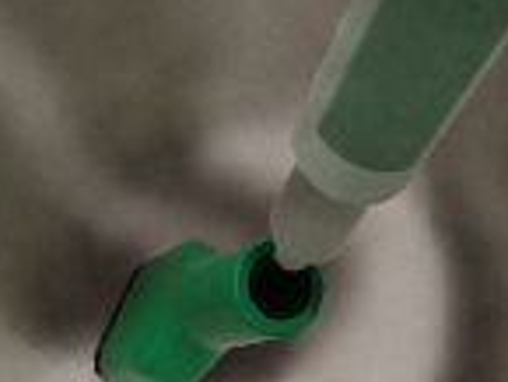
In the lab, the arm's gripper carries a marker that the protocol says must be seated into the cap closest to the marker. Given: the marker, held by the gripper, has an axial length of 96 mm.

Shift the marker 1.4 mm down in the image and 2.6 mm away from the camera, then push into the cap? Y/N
No. Swing the marker's tail end 18.7 deg down in the image and 3.2 deg away from the camera, pivoting on its leading end. Then make that move, and push it straight in.
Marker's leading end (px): (283, 268)
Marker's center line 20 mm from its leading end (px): (347, 158)
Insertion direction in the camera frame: [-0.42, 0.24, 0.87]
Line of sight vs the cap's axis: 25.5 deg
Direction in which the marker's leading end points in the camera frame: [-0.26, 0.52, 0.82]
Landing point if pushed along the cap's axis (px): (254, 278)
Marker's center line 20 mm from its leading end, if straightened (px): (392, 231)
